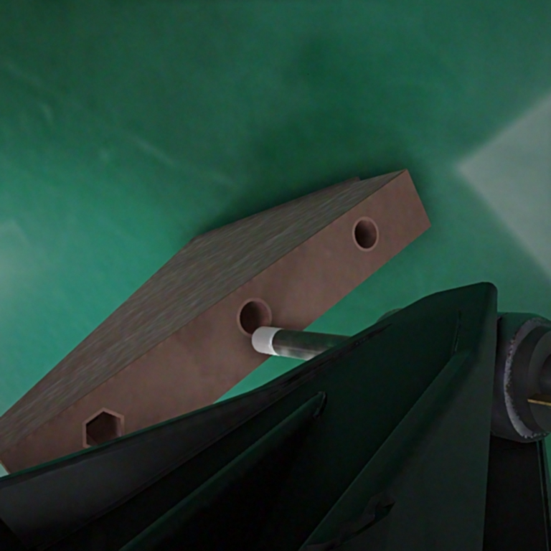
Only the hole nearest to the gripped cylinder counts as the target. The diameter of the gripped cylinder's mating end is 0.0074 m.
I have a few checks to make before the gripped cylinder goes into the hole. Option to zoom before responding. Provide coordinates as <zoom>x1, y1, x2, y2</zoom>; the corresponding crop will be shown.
<zoom>220, 250, 360, 390</zoom>
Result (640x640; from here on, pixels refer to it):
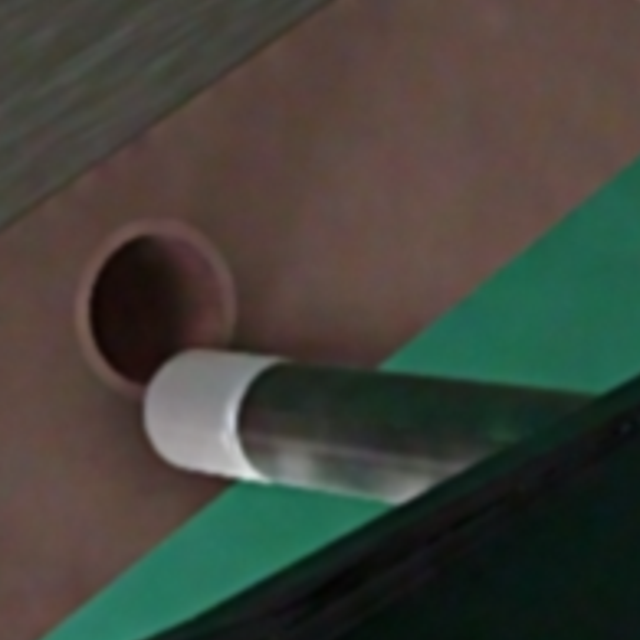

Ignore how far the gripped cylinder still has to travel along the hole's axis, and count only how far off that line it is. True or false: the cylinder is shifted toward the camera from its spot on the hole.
False

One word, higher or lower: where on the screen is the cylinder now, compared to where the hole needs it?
lower

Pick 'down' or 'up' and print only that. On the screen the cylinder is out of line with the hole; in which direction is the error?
down

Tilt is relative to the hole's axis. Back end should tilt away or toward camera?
toward

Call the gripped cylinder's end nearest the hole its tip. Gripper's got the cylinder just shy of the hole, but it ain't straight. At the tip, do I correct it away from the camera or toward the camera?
Away
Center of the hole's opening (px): (157, 309)
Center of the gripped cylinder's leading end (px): (188, 407)
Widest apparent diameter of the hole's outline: 154 px
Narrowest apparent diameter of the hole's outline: 133 px
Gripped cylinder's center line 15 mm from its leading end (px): (334, 428)
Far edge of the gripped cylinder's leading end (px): (236, 412)
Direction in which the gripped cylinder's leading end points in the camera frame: [-0.58, 0.02, 0.82]
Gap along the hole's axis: 0.0026 m
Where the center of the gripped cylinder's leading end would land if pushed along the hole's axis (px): (167, 404)
